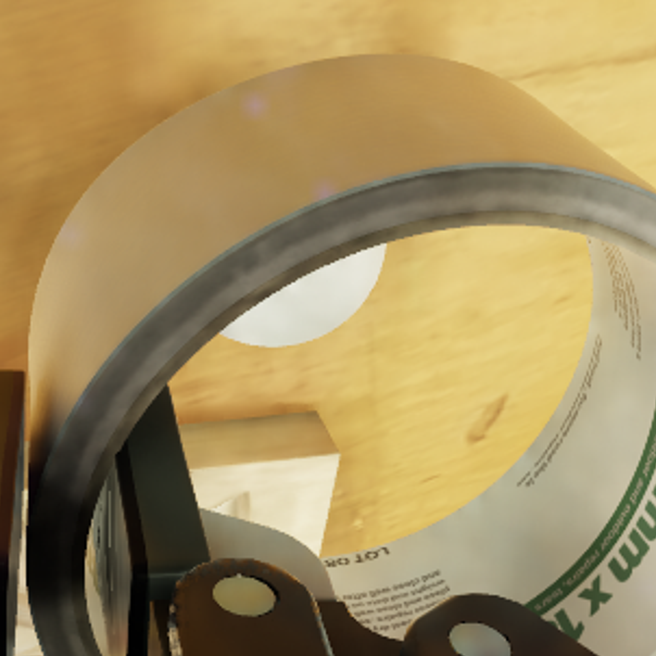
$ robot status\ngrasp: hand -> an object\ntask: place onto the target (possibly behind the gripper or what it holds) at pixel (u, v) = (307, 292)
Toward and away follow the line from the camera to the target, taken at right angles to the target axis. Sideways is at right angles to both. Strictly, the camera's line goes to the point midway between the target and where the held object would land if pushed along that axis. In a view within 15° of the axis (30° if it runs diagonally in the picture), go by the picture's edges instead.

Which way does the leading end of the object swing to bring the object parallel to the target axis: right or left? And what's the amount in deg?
Left, 1°
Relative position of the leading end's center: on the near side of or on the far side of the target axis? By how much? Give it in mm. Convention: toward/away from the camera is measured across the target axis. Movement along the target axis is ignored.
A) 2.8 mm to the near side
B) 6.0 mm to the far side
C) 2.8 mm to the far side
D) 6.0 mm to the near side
A
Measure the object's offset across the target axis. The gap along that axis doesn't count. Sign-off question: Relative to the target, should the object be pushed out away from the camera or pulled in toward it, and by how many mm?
Out away from the camera, 2.8 mm
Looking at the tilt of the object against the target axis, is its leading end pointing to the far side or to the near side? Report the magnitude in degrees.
Far side, 10°
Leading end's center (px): x=346, y=353
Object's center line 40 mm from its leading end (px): x=430, y=516
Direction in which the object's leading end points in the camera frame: [-0.14, -0.56, 0.82]
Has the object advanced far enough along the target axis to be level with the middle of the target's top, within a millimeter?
No
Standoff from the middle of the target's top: 20.5 mm
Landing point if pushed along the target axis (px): x=302, y=279
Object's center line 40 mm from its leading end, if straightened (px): x=455, y=546
